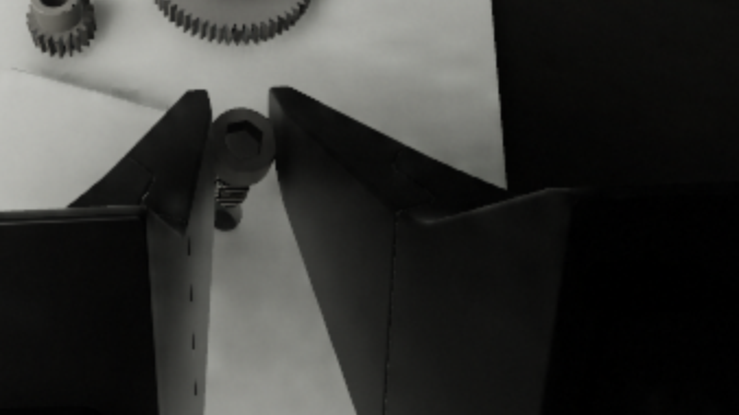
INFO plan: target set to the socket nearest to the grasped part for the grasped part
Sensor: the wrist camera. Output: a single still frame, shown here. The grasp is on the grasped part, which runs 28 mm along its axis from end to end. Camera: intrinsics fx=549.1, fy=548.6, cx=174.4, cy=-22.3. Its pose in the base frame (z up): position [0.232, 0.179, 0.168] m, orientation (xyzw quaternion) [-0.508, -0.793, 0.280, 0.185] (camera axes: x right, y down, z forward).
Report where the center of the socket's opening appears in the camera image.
[224, 211]
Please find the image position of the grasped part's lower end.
[229, 188]
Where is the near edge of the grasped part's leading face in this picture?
[225, 206]
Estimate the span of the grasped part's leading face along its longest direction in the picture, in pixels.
38 px
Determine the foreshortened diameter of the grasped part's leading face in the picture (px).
35 px
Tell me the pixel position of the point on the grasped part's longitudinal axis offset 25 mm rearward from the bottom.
[241, 145]
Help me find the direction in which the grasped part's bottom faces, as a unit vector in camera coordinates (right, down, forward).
[-0.01, 0.63, 0.78]
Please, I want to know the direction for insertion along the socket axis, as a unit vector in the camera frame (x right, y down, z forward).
[-0.01, 0.63, 0.77]
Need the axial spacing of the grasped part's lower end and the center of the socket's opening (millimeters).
22 mm
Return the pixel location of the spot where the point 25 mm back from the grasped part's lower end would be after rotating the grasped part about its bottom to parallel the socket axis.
[240, 144]
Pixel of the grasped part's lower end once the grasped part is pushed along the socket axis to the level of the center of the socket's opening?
[222, 217]
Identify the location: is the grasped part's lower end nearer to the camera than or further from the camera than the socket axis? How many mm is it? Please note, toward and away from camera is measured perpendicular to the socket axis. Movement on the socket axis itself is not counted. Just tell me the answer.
nearer, 2 mm
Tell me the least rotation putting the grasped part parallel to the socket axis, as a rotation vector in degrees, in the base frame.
[1, 0, 0]
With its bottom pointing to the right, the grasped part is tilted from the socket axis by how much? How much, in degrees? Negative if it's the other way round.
0
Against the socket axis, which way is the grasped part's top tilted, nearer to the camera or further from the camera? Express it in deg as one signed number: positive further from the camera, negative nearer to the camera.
0
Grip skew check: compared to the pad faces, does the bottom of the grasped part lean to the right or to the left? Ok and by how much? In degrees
left, 3 deg
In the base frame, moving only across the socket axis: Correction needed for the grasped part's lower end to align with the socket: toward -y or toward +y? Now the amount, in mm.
0 mm
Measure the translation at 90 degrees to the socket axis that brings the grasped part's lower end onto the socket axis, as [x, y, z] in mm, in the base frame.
[-1.5, 0.0, 0.0]
